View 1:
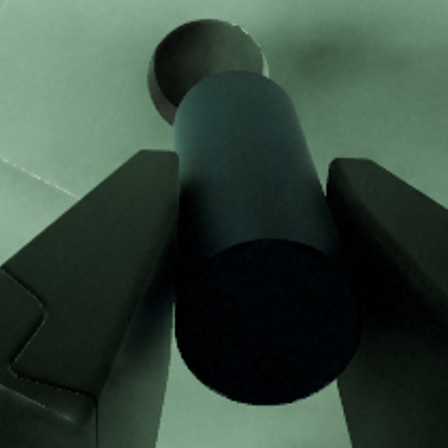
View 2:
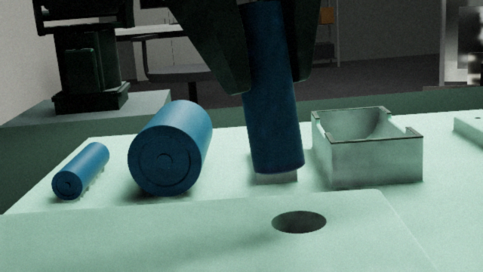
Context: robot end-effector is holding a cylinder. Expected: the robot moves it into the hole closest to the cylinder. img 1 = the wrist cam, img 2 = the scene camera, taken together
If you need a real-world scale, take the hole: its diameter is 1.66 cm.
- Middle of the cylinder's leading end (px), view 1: (235,128)
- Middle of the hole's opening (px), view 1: (208,79)
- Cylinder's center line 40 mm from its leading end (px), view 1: (260,276)
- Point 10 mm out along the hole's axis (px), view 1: (208,91)
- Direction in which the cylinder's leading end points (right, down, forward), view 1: [-0.01, -0.31, 0.95]
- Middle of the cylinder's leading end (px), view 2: (279,168)
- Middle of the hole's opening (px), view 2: (298,221)
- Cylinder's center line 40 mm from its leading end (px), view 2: (258,35)
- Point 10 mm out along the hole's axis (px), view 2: (297,190)
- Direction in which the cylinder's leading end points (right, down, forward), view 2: [0.17, 0.98, 0.14]
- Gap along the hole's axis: 17.1 mm
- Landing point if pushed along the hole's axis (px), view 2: (282,220)
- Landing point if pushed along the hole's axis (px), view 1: (233,103)
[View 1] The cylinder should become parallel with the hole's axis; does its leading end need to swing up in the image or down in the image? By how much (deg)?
Down, 8°
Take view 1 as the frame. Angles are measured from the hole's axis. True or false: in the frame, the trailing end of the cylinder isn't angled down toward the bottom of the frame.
False
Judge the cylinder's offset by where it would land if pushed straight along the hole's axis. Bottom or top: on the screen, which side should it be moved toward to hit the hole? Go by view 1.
top
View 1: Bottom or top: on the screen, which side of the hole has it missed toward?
bottom
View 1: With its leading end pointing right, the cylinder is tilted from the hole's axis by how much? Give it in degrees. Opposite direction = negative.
-2
